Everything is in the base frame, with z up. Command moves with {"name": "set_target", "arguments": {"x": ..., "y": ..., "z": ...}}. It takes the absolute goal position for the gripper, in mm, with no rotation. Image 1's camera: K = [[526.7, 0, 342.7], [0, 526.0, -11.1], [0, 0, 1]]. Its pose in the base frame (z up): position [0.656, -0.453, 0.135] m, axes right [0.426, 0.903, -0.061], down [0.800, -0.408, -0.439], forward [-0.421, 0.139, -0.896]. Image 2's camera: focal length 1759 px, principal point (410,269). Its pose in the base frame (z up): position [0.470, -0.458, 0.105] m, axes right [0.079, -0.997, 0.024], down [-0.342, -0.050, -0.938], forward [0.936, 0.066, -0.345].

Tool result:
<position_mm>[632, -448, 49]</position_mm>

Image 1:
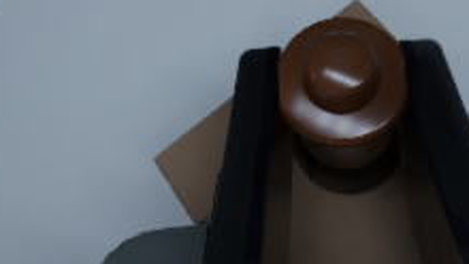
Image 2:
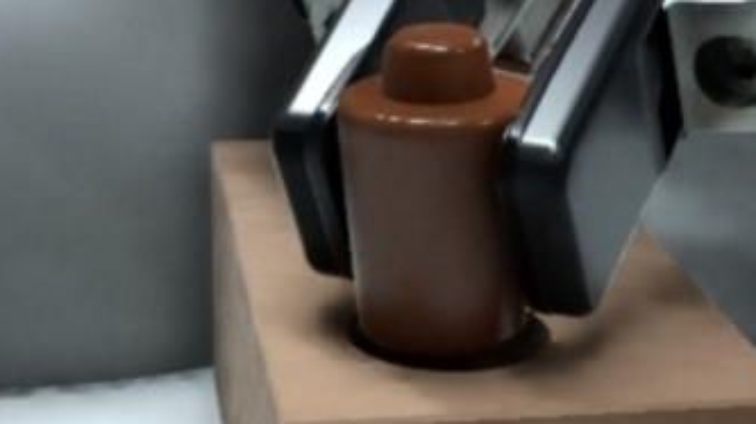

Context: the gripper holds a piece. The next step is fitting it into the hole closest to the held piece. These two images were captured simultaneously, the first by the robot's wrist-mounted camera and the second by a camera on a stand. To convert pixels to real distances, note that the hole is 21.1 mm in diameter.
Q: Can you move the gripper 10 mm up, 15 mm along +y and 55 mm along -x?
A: {"name": "set_target", "arguments": {"x": 577, "y": -433, "z": 59}}
